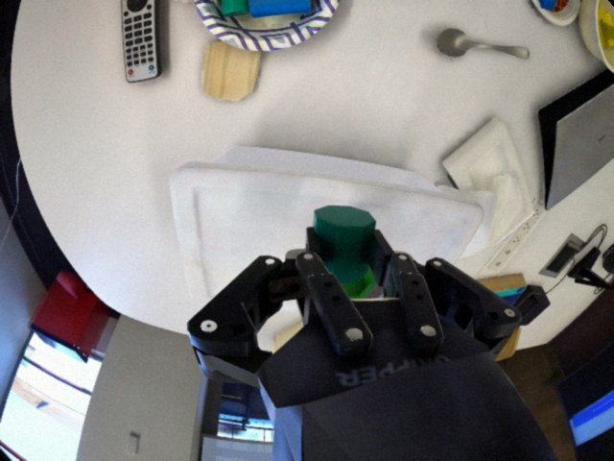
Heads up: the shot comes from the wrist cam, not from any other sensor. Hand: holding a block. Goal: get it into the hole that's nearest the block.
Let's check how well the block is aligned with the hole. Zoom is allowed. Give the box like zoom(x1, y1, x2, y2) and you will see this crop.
zoom(260, 200, 410, 350)
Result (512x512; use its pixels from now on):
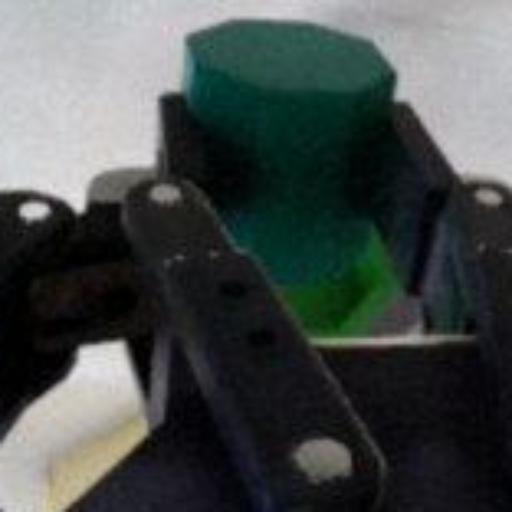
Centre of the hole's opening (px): (283, 260)
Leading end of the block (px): (269, 234)
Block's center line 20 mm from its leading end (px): (279, 147)
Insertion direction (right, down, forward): [0.03, 0.78, 0.63]
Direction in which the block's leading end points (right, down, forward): [-0.05, 0.91, 0.41]
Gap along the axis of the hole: 15 mm
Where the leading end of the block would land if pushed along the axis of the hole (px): (265, 280)
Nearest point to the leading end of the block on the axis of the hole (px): (288, 214)
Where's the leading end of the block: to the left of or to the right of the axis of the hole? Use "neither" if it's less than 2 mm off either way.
Left
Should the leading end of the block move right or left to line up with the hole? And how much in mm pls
Right, 4 mm
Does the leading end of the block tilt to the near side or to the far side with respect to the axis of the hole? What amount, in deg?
Near side, 15.2°
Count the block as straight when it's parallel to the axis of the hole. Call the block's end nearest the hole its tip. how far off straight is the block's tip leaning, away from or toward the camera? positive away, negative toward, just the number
-15.2°
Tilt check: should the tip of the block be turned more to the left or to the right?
right
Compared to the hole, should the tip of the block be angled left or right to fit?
Right.
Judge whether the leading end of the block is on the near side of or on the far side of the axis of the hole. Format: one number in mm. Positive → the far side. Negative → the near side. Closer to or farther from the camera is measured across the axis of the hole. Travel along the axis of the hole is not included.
-6
